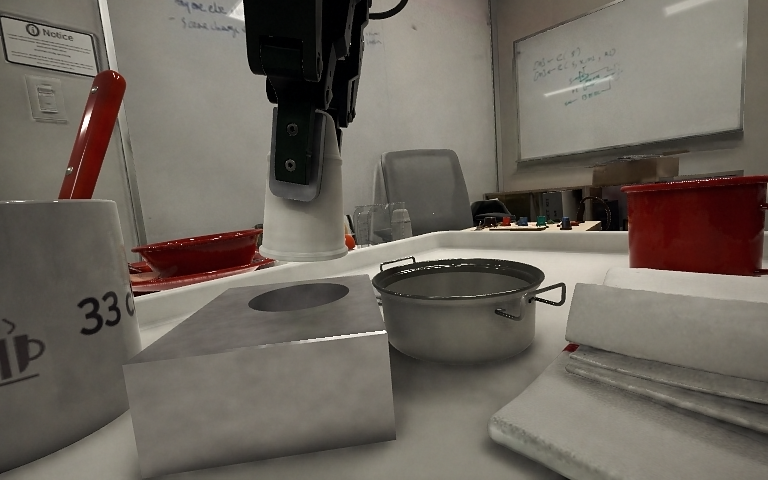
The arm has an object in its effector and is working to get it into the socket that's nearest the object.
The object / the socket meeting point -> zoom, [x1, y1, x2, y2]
[210, 160, 420, 370]
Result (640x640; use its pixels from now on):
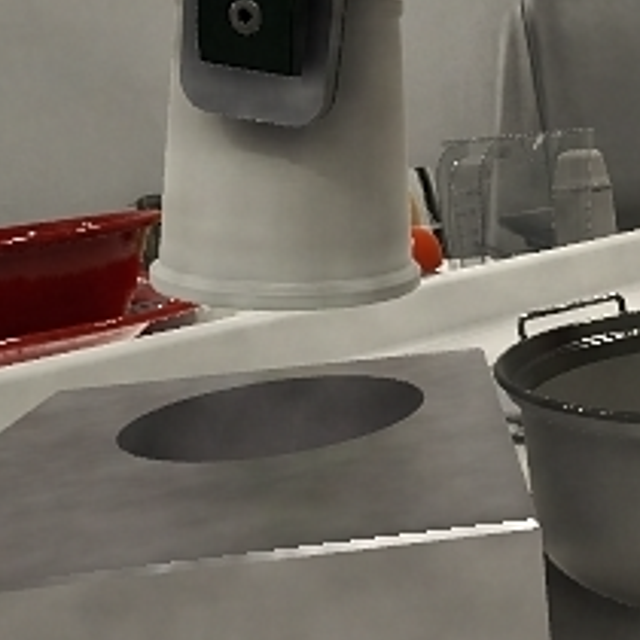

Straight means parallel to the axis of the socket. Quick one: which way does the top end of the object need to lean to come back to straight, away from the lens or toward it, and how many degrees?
Away from the lens, 5°

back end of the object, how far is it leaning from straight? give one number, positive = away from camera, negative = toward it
-5°

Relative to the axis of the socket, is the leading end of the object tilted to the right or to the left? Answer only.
left

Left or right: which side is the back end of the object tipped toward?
Right

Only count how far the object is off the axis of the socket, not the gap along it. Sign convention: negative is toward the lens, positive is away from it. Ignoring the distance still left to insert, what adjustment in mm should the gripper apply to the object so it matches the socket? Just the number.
-9

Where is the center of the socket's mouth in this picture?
(275, 412)

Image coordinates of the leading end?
(289, 280)

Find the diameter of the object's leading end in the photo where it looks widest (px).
271 px

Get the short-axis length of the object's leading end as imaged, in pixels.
57 px

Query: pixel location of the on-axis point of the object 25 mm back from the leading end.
(290, 136)

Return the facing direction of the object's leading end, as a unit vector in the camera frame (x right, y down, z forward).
[-0.05, 0.98, 0.17]

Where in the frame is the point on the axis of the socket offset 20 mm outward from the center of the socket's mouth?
(262, 294)

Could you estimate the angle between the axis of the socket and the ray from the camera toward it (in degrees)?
76°

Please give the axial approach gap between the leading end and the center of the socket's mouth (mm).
21 mm

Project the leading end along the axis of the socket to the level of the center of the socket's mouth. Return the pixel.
(301, 396)

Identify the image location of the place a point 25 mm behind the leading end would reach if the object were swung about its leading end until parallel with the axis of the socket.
(273, 136)
